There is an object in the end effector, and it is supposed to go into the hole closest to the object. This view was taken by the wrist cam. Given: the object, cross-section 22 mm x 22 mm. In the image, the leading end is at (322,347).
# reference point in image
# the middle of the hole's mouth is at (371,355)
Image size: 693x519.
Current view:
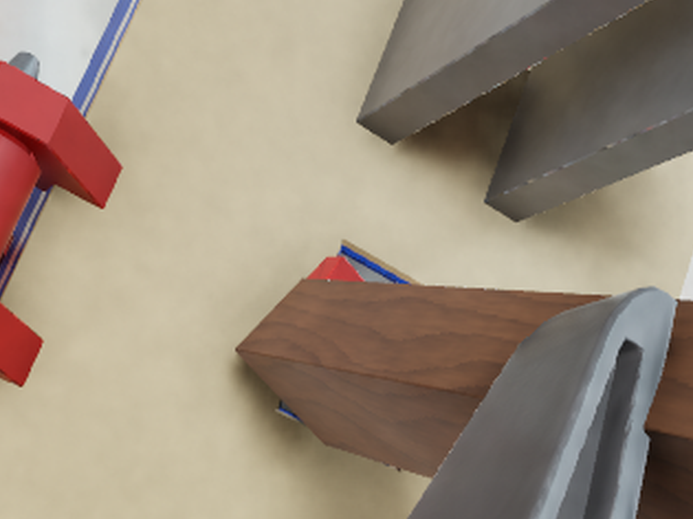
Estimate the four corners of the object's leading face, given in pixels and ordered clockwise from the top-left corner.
(324,251), (407,346), (320,442), (231,348)
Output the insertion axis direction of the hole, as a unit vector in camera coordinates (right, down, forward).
[-0.54, 0.09, 0.84]
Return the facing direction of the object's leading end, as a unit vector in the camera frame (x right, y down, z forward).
[-0.50, -0.10, 0.86]
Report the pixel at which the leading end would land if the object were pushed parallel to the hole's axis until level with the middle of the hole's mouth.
(306,352)
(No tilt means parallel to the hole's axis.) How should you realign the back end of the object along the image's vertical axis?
Tilt it up
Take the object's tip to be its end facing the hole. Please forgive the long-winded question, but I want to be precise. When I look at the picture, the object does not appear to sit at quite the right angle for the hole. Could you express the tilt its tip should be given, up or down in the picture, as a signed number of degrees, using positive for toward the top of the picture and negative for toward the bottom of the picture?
-10.0°
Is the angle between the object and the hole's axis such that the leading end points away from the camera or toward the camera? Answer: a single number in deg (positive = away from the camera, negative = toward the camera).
5.1
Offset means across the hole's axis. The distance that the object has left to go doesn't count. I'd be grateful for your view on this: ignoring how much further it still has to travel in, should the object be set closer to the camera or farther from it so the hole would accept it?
farther
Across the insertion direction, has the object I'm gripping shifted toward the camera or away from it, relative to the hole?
It has shifted toward the camera.
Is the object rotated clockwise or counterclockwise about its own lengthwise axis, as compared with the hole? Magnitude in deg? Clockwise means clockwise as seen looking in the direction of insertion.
Clockwise, 18.6 degrees
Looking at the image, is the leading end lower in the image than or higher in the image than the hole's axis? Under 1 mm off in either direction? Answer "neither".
Higher
